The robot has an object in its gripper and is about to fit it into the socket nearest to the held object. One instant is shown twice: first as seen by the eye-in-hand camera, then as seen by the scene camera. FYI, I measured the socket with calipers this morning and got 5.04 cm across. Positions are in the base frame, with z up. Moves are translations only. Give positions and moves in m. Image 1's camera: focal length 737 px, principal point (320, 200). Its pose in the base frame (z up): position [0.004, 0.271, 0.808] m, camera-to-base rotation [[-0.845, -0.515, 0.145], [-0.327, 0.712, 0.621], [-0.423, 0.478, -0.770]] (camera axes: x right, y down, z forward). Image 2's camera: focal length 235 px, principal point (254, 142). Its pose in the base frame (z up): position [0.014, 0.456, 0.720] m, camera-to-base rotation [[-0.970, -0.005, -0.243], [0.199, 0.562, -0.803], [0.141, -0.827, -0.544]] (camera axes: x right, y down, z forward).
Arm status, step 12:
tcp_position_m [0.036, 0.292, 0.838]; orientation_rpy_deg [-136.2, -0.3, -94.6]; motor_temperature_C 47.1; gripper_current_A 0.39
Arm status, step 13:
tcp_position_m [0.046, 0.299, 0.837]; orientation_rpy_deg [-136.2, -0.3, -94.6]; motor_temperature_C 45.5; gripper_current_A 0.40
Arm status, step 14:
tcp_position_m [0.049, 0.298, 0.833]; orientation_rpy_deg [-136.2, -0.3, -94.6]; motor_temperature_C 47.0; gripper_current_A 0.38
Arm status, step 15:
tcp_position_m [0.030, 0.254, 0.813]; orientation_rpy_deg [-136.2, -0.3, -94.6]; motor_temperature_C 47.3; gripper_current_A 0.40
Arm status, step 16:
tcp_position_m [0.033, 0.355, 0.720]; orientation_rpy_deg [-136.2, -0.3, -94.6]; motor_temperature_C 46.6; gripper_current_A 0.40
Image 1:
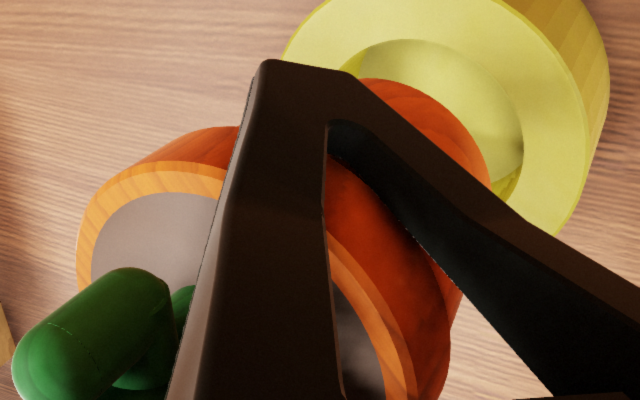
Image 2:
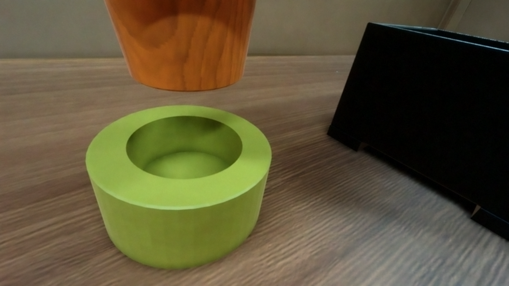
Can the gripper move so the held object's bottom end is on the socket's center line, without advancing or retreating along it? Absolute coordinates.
[0.034, 0.362, 0.720]
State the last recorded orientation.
[-136.2, -0.3, -94.6]
